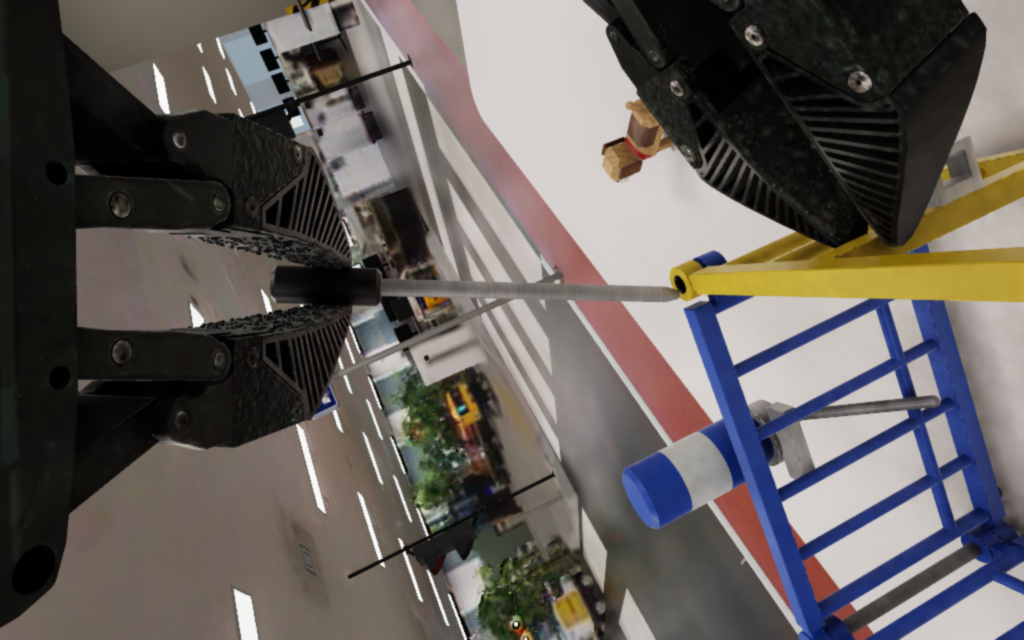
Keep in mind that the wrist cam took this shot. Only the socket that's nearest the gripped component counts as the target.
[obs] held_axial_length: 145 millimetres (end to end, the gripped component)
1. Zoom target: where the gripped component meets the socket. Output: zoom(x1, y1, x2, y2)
zoom(590, 240, 700, 350)
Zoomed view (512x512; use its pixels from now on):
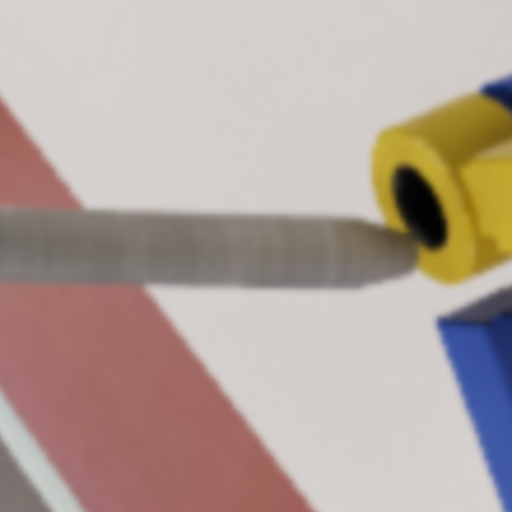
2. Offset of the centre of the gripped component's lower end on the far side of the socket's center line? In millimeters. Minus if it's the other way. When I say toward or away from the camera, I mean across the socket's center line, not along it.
1
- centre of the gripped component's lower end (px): (409, 254)
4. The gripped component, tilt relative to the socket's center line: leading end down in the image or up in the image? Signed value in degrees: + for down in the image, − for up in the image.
24
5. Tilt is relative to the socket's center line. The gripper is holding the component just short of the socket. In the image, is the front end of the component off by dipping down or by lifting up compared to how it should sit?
down
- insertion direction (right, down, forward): [0.90, -0.40, 0.18]
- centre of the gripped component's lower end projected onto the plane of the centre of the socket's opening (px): (432, 244)
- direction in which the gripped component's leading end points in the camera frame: [0.98, 0.01, 0.20]
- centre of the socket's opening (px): (419, 207)
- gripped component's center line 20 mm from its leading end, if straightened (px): (197, 351)
